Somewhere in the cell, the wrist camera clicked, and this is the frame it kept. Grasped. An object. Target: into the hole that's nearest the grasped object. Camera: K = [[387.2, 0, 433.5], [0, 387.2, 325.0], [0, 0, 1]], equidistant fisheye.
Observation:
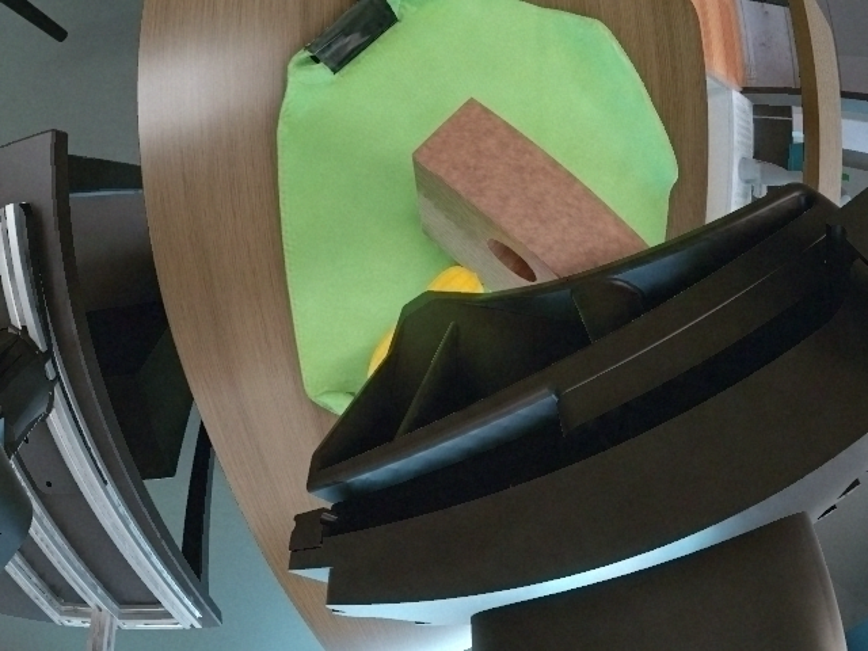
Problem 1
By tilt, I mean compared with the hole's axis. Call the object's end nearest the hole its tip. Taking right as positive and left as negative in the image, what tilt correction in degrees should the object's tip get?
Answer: -3°

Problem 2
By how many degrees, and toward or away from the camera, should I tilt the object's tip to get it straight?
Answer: 4 degrees, away from the camera.

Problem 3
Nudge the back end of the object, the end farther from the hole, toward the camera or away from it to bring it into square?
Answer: Toward the camera

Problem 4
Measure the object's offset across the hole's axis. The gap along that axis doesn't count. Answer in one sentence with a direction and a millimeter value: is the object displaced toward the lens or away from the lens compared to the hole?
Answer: It is displaced 11.6 mm away from the lens.

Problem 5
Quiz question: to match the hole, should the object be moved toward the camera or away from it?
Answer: Toward it

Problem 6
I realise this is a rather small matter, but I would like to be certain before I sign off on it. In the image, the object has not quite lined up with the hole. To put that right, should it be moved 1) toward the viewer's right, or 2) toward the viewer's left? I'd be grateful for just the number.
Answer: 1

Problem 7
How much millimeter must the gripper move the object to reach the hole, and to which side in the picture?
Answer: 6.7 mm to the right

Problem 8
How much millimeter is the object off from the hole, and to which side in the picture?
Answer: 6.7 mm to the left
